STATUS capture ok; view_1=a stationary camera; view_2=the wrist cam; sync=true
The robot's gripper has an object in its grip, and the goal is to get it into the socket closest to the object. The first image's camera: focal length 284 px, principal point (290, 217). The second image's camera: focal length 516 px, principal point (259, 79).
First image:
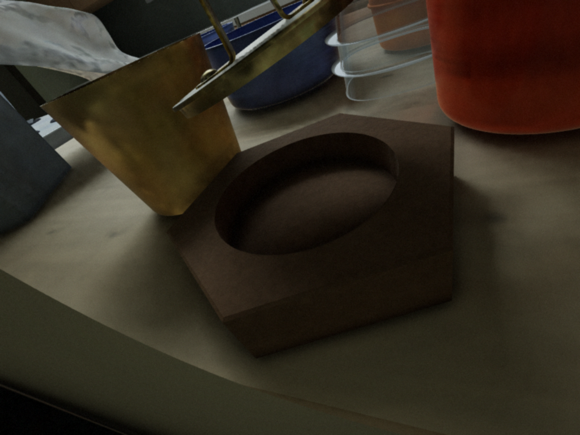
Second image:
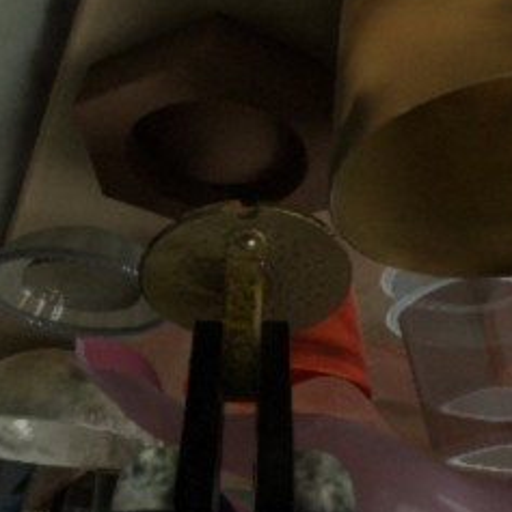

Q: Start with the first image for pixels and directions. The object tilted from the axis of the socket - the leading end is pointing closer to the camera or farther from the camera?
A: Closer

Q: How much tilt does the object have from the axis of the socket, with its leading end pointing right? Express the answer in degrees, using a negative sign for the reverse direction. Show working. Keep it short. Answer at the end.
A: Leading end at (268, 55)
10 mm back along its center line: (246, 17)
If it were straight, that would be at (253, 13)
The difference has a component of 8.0 px left
At about 3.94 px/mm, that's 8.0 / 3.94 = 2.0 mm
Its tail end leans asin(2.0 / 10) = 12° that way, so its leading end points right
=> 12

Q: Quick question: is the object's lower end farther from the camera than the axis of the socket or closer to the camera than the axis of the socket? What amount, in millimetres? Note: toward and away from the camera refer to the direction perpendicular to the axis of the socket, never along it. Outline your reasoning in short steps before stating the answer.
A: The first image: leading end at (268, 55), socket at (300, 181)
The second image: leading end at (246, 270), socket at (216, 162)
Let g be the gap along the axis, d the offset away from the first image's camera, and s the offset to the right in the first image
s ≈ 3.7 mm
In the first image it looks 35.3 mm out along the axis: 0.86 g + 0.52 d - 0.01 s = 35.3
In the second image it looks 12.0 mm across the axis (right is positive): 0.99 d + 0.12 s = 12.0
Solving: g = 34.0 mm, d = 11.7 mm
=> Farther, 11.7 mm
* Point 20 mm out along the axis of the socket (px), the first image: (278, 122)
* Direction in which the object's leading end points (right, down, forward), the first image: [0.52, 0.69, 0.50]
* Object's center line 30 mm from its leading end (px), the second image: (248, 378)
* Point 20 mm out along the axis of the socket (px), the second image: (209, 217)
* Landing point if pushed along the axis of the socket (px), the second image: (252, 171)
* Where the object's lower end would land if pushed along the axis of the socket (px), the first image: (305, 161)

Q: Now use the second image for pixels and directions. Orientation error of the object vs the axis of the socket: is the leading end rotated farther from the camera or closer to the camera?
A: Farther

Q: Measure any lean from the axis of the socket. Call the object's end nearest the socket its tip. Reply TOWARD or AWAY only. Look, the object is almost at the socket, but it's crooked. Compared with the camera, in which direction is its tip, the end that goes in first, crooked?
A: AWAY
